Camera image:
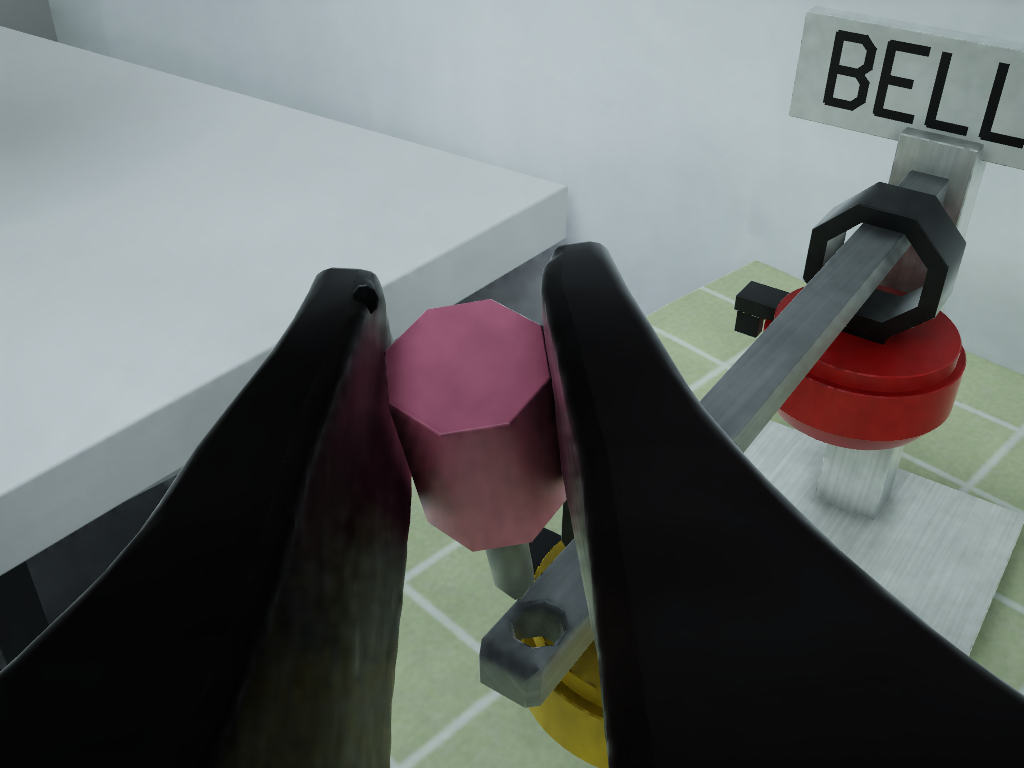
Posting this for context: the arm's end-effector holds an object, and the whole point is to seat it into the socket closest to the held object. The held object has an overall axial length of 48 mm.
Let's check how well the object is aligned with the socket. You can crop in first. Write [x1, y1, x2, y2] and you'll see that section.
[360, 350, 700, 690]
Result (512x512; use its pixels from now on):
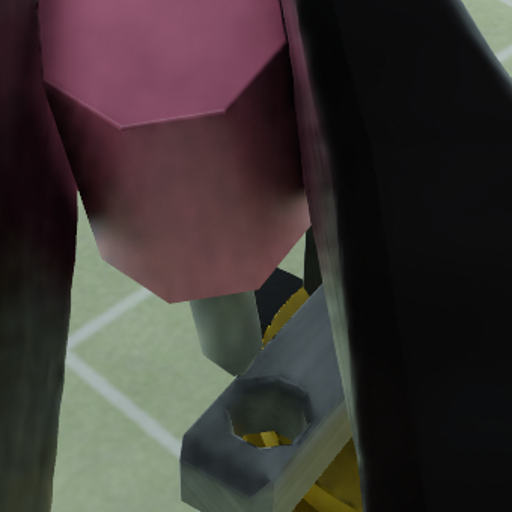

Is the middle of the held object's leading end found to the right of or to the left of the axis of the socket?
left

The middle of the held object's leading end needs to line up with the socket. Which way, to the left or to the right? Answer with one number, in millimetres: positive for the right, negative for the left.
+2.7

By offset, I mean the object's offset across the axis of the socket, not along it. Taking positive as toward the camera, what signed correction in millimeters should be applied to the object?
+3.1 mm

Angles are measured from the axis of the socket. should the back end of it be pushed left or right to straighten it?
right

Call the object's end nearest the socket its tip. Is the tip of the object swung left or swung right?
It's swung right.

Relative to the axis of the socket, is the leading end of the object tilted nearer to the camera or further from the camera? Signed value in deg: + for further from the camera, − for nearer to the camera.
+18.0

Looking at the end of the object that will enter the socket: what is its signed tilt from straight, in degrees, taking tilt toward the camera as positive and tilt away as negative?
-18.0°

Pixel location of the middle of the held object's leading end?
(237,365)

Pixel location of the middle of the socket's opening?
(267,411)

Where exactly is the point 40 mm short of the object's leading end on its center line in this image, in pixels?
(176,94)

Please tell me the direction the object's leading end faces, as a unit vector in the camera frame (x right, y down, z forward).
[0.10, 0.60, 0.80]

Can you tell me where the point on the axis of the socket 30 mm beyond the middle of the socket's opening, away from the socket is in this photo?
(278,131)

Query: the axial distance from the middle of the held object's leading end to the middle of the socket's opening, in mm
2.2 mm

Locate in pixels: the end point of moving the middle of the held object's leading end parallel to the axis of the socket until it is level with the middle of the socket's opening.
(237,383)

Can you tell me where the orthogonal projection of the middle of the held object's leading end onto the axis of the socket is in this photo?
(268,393)
